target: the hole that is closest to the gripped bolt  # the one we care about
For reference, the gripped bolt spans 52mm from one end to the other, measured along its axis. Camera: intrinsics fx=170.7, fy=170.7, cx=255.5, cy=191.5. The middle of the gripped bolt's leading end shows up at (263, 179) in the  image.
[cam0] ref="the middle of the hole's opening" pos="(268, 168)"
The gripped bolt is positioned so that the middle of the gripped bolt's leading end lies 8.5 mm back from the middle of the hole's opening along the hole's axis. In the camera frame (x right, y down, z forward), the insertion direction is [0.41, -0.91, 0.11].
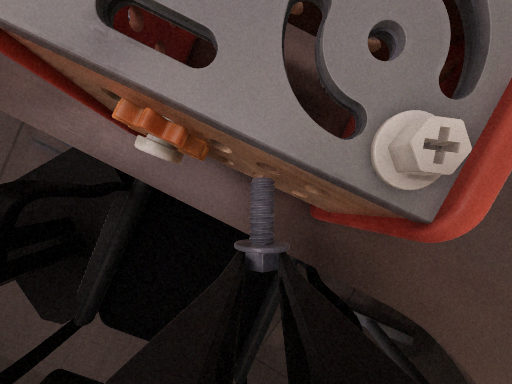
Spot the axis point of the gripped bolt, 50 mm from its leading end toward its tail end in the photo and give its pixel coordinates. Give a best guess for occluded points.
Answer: (262, 262)
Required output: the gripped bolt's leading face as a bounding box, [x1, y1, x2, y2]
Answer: [251, 176, 274, 181]
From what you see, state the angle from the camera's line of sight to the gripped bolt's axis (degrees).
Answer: 78 degrees
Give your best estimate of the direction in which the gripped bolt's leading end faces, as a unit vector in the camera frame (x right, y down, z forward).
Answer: [0.02, -0.99, 0.13]
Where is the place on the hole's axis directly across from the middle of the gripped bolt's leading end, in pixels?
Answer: (263, 180)
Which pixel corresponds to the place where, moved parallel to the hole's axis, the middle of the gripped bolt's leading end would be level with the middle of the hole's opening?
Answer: (268, 167)
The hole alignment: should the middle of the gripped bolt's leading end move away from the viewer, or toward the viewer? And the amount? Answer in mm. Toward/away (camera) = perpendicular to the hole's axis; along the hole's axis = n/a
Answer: Unclear from this view: somewhere between 0 mm and 11 mm away. I'd look again from closer, or from another side.
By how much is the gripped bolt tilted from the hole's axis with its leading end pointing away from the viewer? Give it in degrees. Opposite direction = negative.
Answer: +2
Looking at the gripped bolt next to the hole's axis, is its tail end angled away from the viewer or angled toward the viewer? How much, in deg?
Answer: toward, 2 degrees
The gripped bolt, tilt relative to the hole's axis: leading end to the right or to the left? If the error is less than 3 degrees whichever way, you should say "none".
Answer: left
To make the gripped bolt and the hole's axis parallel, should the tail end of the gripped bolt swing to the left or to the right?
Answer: left
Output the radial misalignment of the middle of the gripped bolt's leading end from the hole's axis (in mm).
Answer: 4 mm
